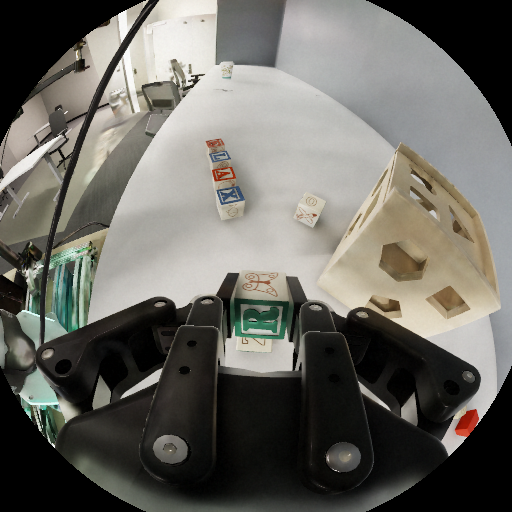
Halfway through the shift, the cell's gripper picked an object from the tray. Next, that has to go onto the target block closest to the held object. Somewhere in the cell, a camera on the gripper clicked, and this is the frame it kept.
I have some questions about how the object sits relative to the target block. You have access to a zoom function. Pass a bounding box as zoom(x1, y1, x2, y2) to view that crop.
zoom(210, 270, 340, 400)
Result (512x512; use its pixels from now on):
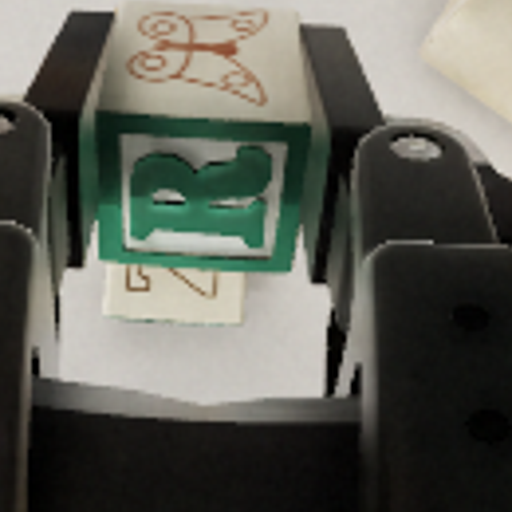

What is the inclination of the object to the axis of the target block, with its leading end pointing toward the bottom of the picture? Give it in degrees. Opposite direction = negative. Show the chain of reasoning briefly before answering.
Leading end at (199, 204)
30 mm back along its center line: (207, 53)
If it were straight, that would be at (223, 164)
The difference has a component of 123.9 px toward the top of the picture
At about 7.0 px/mm, that's 123.9 / 7.0 = 17.7 mm
Its top leans asin(17.7 / 30) = 36° that way, so its leading end points toward the bottom of the picture
Final answer: 36

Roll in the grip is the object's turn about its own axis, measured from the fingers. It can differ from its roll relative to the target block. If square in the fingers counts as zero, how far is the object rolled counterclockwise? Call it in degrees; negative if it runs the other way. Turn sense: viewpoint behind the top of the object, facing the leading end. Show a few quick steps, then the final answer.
Across its leading end, its midline runs from (109, 197) to (288, 208)
Square in the fingers, that would run from (109, 198) to (288, 207)
So it's rolled about 1° clockwise
Final answer: -1

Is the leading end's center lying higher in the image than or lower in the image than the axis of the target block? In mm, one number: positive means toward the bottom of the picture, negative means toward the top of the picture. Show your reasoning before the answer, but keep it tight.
Leading end at (199, 204), target block at (179, 251)
Gap along the axis ≈ 36.2 mm
Pushed straight on, it lands at (181, 232)
Its miss has a component of 18.5 px toward the top of the picture
Scale that way ≈ 4.61 px/mm
Offset = 18.5 / 4.61 = 4.0 mm
Final answer: -4.0

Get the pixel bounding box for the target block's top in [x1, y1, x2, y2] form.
[101, 175, 251, 326]

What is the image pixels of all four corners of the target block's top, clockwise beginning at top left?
(114, 175), (251, 185), (246, 326), (101, 317)

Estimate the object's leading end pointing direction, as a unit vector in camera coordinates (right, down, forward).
[-0.03, 0.91, 0.41]

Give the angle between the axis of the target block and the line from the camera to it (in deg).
8

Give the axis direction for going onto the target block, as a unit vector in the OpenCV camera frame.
[-0.08, 0.49, 0.87]
